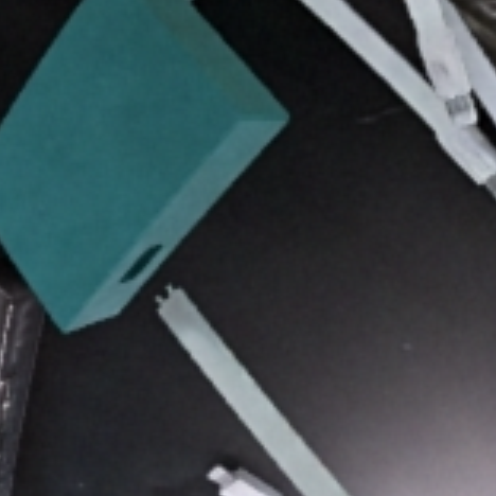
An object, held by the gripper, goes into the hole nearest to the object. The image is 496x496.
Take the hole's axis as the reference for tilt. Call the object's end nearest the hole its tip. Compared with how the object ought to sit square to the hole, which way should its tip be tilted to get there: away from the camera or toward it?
Toward it

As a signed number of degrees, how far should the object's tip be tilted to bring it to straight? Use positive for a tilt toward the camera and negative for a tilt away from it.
+5°

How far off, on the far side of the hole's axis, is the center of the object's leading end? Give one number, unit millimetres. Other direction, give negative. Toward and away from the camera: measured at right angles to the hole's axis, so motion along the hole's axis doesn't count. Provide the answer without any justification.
2.2

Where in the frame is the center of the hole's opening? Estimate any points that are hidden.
(141, 263)

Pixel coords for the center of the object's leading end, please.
(162, 291)

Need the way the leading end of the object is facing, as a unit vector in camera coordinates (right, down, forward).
[-0.66, -0.73, 0.20]

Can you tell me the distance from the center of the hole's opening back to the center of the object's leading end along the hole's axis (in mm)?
6.0 mm

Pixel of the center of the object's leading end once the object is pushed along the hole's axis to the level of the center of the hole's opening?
(143, 266)
